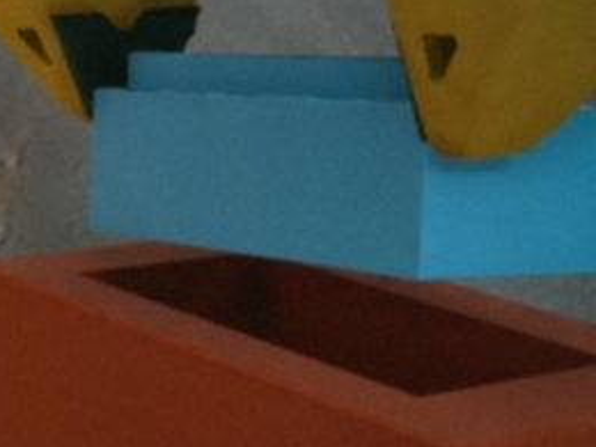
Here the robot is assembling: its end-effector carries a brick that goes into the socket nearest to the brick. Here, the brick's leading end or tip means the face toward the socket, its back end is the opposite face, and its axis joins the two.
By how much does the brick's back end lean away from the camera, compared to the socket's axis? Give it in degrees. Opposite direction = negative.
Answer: +7.2

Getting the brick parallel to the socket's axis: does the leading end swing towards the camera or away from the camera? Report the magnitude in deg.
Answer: Away, 7.2°
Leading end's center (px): (333, 250)
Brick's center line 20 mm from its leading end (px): (340, 91)
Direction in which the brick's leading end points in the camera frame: [-0.03, 1.00, 0.09]

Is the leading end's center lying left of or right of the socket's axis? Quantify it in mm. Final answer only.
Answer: Right, 0.1 mm
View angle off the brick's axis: 85.1°

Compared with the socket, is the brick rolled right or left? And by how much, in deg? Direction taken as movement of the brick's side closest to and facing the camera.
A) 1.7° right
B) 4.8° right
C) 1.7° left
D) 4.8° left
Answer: C
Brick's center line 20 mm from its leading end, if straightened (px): (345, 92)
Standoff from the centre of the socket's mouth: 8.2 mm
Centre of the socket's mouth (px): (327, 314)
